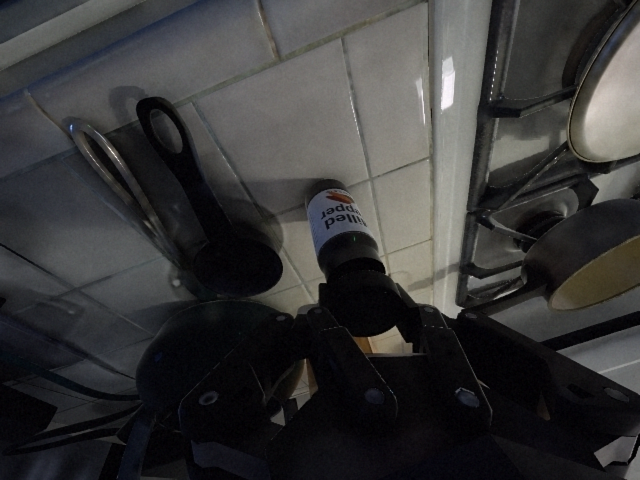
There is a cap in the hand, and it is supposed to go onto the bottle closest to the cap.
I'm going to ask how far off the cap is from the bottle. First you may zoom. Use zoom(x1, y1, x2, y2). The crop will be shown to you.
zoom(260, 210, 400, 350)
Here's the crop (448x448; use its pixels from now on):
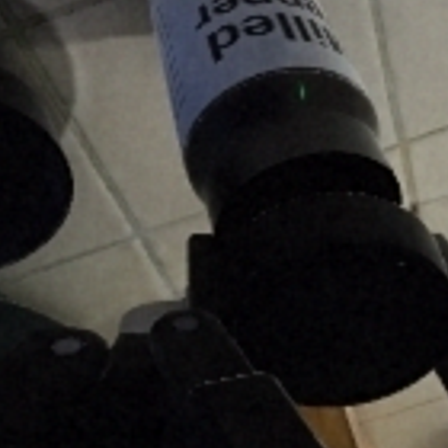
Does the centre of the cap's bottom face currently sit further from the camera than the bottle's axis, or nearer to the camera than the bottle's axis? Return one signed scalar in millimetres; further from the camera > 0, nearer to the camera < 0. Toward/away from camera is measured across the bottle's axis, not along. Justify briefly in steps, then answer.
Leading end at (327, 278), bottle at (308, 221)
Gap along the axis ≈ 10.7 mm
Pushed straight on, it lands at (312, 237)
Its miss has a component of 15.4 px further from the camera
Scale that way ≈ 3.0 px/mm
Offset = 15.4 / 3.0 = 5.1 mm
=> 5.1
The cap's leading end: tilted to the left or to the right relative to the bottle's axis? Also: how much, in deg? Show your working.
Leading end at (327, 278)
10 mm back along its center line: (336, 317)
If it were straight, that would be at (343, 321)
The difference has a component of 5.3 px to the left
At about 5.35 px/mm, that's 5.3 / 5.35 = 1.0 mm
Its tail end leans asin(1.0 / 10) = 6° that way, so its leading end points to the right
=> right, 6°
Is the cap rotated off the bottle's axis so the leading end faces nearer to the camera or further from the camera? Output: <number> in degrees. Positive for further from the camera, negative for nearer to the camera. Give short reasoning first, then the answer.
Leading end at (327, 278)
10 mm back along its center line: (336, 317)
If it were straight, that would be at (343, 321)
The difference has a component of 5.3 px nearer to the camera
At about 2.88 px/mm, that's 5.3 / 2.88 = 1.8 mm
Its tail end leans asin(1.8 / 10) = 10° that way, so its leading end points further from the camera
=> 10
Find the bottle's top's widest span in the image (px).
195 px
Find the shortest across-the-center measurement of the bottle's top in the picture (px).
122 px
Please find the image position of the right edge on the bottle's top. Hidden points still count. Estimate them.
(402, 189)
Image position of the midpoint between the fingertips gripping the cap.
(311, 272)
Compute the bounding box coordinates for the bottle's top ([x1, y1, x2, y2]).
[213, 151, 402, 282]
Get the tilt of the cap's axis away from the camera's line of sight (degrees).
46°
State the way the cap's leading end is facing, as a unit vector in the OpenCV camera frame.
[-0.01, -0.52, 0.85]
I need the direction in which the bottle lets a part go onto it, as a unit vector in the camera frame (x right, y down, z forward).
[-0.16, -0.63, 0.76]
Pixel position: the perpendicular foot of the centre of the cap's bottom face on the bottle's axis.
(324, 263)
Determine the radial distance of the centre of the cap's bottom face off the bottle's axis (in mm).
5.2 mm
